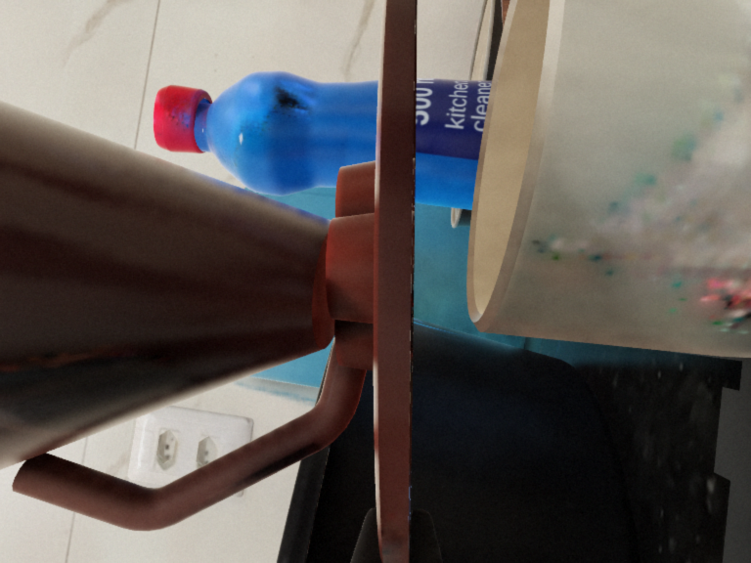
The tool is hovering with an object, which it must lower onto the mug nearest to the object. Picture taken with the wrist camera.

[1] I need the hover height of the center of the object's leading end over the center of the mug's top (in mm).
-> 15.0
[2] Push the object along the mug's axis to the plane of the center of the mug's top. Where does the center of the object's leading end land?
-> (475, 274)
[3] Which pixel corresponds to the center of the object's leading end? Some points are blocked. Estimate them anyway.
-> (413, 266)
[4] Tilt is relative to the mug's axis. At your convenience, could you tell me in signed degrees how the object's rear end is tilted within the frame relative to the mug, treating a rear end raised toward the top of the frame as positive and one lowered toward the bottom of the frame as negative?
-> -6.9°
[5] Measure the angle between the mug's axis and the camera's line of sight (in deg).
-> 83.3
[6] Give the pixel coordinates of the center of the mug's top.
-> (499, 139)
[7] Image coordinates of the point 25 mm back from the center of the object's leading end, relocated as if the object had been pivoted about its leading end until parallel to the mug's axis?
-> (312, 253)
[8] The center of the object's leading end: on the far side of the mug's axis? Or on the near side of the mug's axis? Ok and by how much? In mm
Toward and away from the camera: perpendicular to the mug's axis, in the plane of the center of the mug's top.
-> 5.3 mm to the far side
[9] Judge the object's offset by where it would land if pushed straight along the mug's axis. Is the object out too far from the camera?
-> Yes
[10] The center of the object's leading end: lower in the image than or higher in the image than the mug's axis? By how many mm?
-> 31.3 mm lower
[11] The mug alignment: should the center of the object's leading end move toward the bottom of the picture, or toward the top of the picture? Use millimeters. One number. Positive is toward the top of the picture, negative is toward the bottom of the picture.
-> 31.3
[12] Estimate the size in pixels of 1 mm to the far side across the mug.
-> 0.8
